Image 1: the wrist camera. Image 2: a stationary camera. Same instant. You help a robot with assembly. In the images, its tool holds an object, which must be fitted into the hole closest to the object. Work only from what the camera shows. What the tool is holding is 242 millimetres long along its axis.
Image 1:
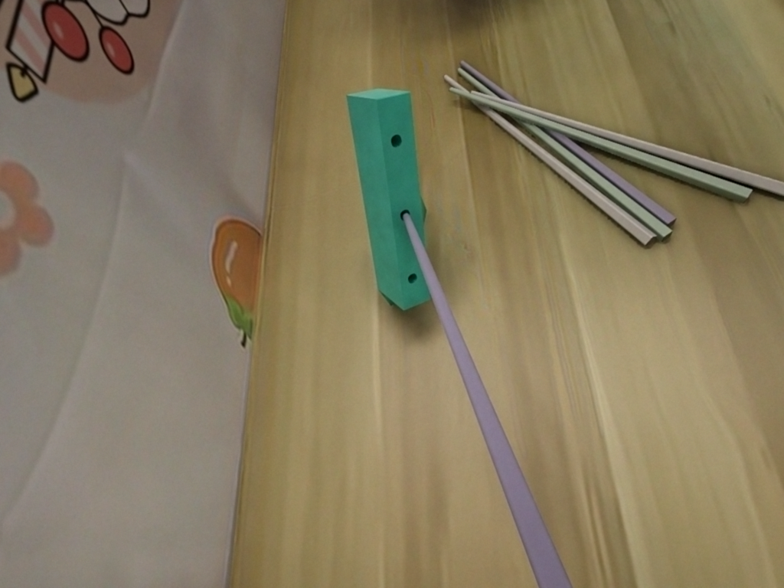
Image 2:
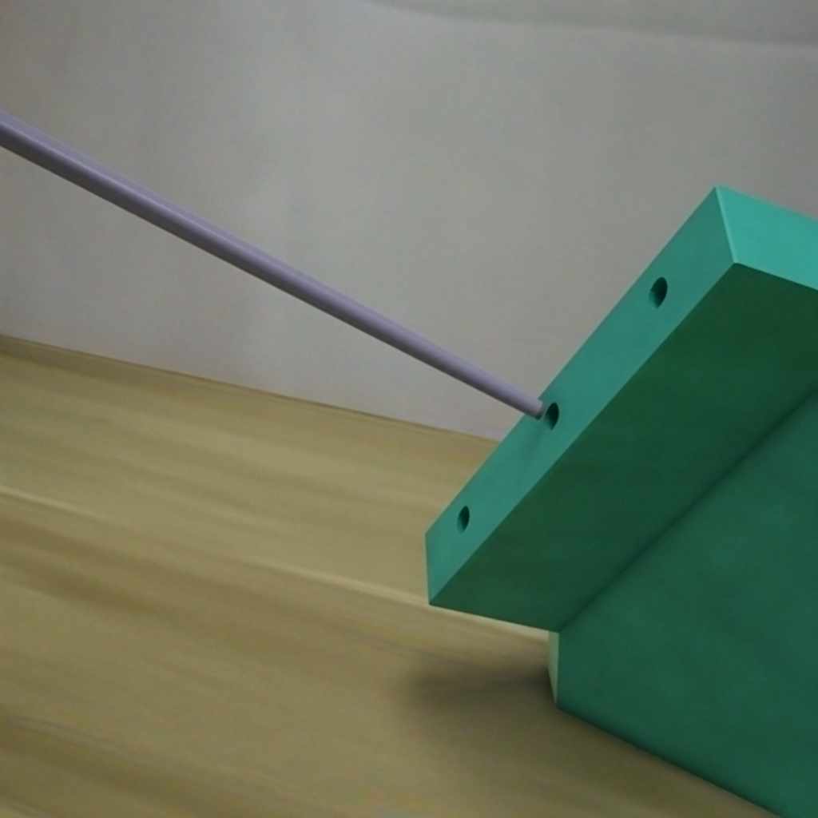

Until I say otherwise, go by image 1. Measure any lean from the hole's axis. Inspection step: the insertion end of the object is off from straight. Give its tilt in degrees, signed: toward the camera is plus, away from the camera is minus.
-14.2°
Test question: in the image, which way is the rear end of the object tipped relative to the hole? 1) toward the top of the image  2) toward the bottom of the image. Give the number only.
2
